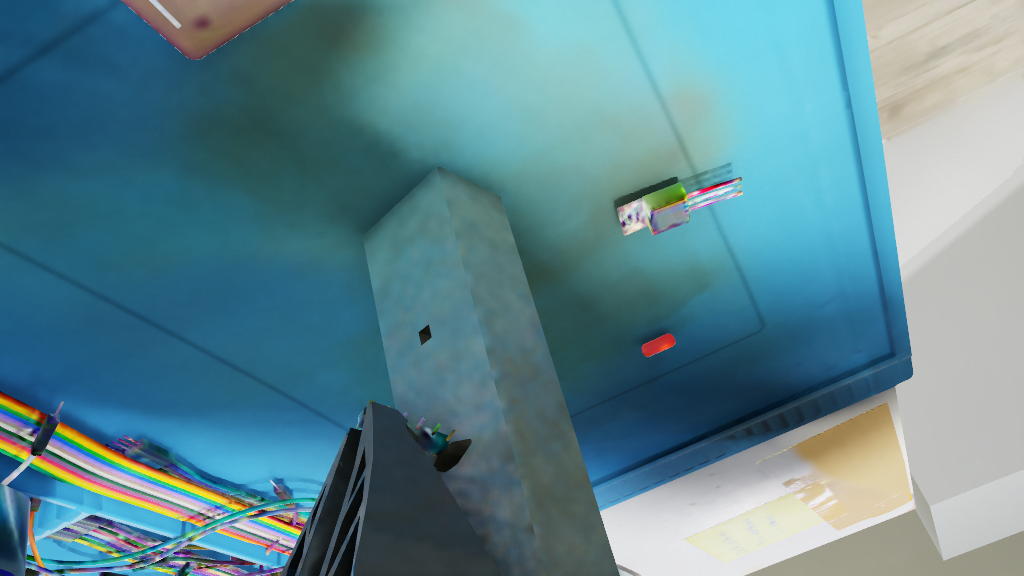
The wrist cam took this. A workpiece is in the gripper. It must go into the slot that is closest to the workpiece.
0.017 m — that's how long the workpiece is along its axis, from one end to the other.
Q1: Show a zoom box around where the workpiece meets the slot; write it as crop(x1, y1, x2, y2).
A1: crop(310, 330, 510, 530)
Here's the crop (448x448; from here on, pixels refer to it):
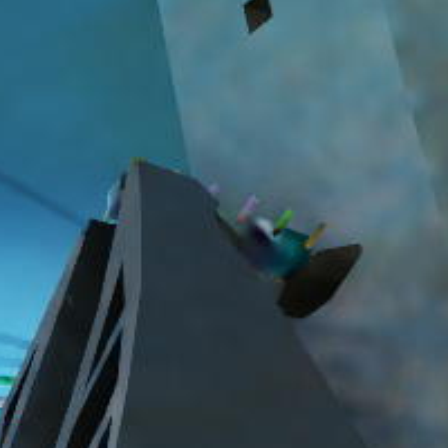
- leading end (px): [311, 258]
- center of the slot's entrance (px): [318, 280]
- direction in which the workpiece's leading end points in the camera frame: [0.80, 0.39, 0.46]

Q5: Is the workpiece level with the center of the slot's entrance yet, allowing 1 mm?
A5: yes
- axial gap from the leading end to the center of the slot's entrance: 0.0006 m
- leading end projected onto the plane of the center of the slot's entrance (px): [317, 259]

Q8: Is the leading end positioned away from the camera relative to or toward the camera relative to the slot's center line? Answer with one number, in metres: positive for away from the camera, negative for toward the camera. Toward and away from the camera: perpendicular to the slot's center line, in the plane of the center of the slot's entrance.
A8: +0.0006

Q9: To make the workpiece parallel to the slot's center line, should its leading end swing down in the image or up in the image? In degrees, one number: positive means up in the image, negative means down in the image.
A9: +8

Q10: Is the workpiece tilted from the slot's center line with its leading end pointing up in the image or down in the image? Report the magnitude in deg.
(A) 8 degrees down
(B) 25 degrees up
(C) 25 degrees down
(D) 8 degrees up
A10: A

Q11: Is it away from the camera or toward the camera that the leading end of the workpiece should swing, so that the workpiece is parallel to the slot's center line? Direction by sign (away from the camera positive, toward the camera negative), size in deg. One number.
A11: +14

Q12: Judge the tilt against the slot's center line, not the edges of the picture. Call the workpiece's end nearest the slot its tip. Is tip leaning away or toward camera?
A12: toward
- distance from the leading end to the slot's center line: 0.0016 m
